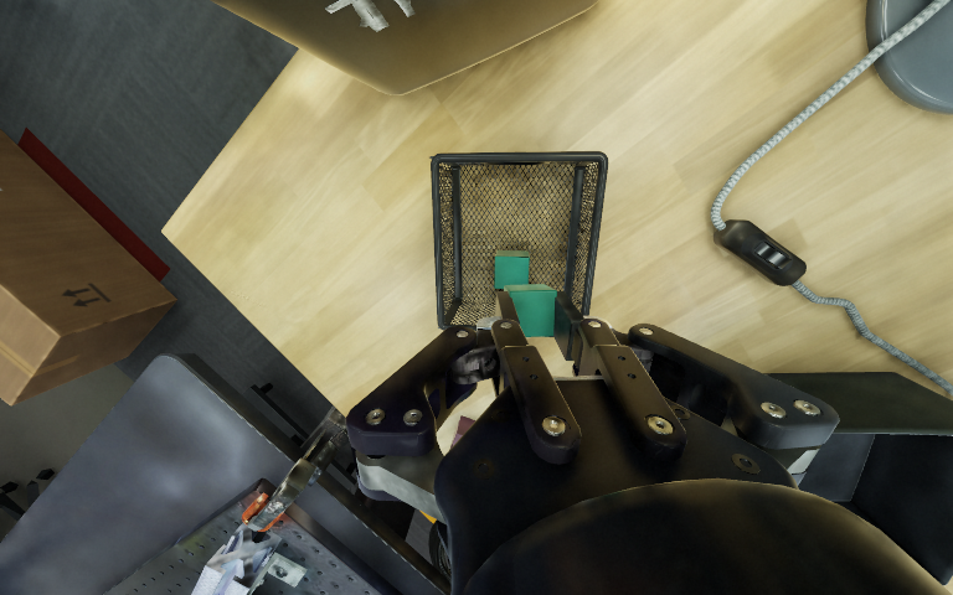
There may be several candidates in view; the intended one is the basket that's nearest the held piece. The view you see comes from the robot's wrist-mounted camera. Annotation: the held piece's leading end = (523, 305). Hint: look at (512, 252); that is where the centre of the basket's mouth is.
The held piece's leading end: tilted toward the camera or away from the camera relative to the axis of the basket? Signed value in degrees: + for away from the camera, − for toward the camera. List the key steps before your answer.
Leading end at (523, 305)
20 mm back along its center line: (530, 312)
If it were straight, that would be at (524, 317)
The difference has a component of 4.9 px toward the camera
At about 1.68 px/mm, that's 4.9 / 1.68 = 2.9 mm
Its rear end leans asin(2.9 / 20) = 8° that way, so its leading end points away from the camera
Final answer: 8

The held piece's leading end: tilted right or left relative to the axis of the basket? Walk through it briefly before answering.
Leading end at (523, 305)
20 mm back along its center line: (530, 312)
If it were straight, that would be at (524, 317)
The difference has a component of 5.9 px right
At about 1.84 px/mm, that's 5.9 / 1.84 = 3.2 mm
Its rear end leans asin(3.2 / 20) = 9° that way, so its leading end points left
Final answer: Left

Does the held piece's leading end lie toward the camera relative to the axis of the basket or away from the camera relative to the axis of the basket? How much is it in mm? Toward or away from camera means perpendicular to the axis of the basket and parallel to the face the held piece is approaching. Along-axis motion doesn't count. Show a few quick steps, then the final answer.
Leading end at (523, 305), basket at (512, 252)
Gap along the axis ≈ 10.6 mm
Pushed straight in, it lands at (523, 299)
Its miss has a component of 46.7 px away from the camera
Scale that way ≈ 1.53 px/mm
Offset = 46.7 / 1.53 = 30.5 mm
Final answer: 30.5 mm away

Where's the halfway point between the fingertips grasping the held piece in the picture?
(529, 306)

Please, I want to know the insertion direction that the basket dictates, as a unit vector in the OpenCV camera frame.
[0.13, -0.32, 0.94]

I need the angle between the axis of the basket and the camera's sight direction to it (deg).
11

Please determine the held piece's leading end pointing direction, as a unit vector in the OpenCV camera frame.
[-0.03, -0.18, 0.98]

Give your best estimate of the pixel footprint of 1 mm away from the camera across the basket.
1.6
